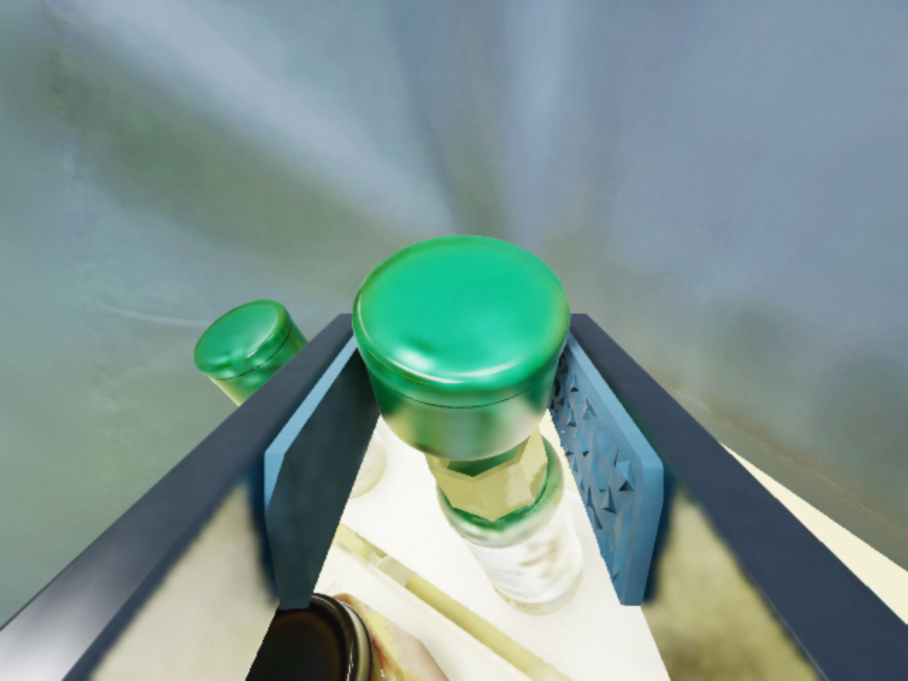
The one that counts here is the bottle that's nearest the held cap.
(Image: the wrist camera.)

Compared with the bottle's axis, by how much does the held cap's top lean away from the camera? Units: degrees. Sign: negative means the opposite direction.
-9
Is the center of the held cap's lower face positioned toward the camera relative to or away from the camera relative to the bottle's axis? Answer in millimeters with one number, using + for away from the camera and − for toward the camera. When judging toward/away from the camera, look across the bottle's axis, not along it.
-4.0
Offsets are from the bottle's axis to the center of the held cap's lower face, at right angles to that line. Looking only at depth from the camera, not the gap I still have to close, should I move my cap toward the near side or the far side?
Toward the far side.
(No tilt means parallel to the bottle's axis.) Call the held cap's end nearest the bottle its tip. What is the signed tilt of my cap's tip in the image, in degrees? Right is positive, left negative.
-12°
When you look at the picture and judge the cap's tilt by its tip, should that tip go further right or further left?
The tip should go further right.
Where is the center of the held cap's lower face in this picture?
(462, 381)
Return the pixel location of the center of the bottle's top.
(474, 425)
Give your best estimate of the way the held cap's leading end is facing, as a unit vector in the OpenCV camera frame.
[0.03, 0.65, 0.76]
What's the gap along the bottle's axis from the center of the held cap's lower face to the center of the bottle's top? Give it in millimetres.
20.3 mm
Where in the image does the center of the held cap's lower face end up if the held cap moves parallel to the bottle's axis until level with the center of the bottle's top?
(486, 436)
